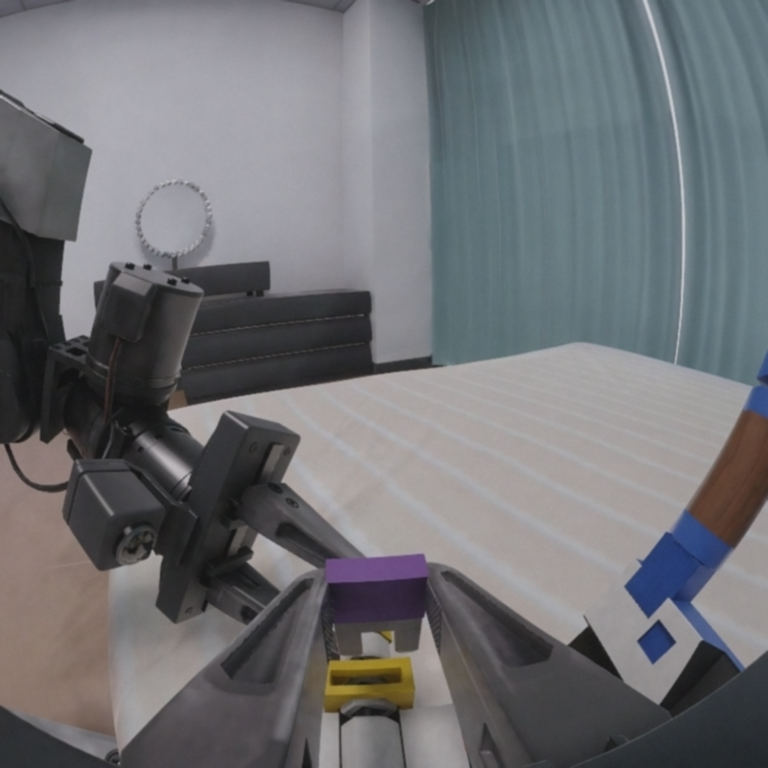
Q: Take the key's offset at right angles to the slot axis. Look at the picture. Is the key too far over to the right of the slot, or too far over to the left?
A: right
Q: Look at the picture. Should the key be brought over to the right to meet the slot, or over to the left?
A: left
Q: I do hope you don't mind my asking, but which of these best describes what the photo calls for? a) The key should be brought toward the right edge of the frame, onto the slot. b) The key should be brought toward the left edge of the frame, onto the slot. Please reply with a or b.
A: b
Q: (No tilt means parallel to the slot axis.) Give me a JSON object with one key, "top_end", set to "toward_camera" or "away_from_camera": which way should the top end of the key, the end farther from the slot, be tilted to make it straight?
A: {"top_end": "away_from_camera"}
